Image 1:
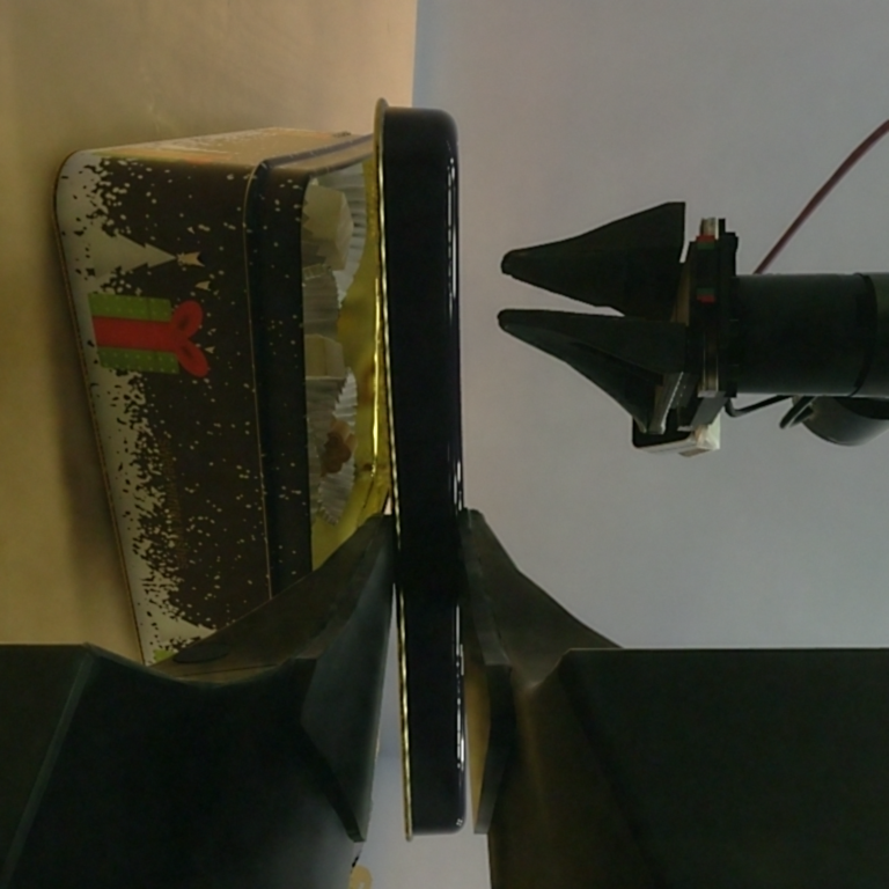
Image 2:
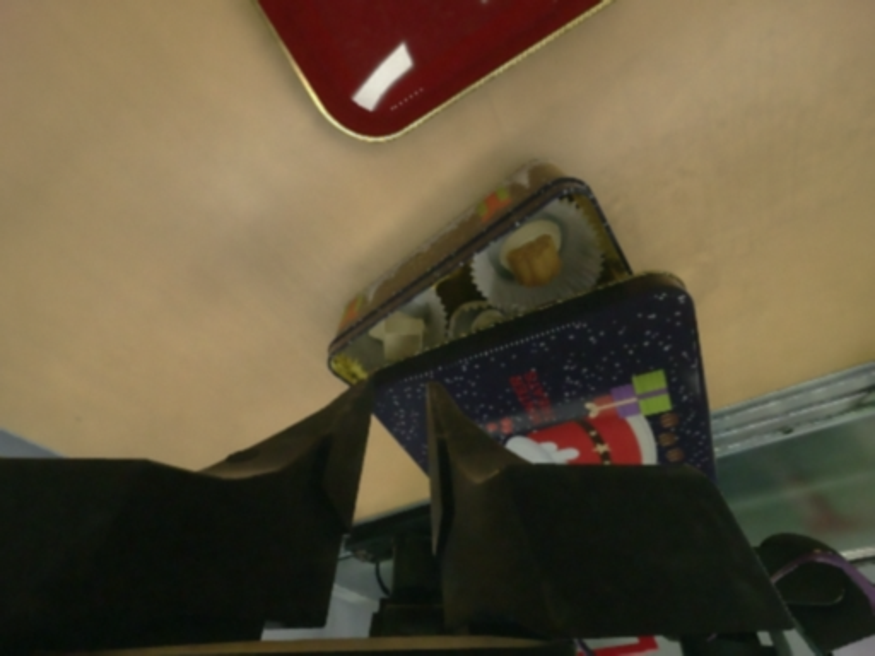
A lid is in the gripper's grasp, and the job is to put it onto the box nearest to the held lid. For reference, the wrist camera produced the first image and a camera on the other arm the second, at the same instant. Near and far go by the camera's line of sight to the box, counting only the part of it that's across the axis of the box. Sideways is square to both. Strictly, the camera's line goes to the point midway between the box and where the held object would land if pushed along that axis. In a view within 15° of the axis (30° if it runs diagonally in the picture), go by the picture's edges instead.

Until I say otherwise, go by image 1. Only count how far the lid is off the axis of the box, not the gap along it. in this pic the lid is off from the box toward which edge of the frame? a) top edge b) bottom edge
b

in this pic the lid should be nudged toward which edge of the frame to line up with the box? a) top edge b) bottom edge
a

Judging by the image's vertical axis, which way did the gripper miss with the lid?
Down

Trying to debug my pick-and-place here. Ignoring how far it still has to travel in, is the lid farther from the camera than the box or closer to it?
Closer

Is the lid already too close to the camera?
Yes

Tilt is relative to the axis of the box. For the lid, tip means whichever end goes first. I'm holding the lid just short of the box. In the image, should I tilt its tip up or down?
Up

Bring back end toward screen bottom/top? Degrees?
Toward screen bottom, 6°

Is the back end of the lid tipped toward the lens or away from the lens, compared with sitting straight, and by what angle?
Away from the lens, 4°

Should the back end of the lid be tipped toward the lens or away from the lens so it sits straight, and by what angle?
Toward the lens, 4°

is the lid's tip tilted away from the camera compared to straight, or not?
no
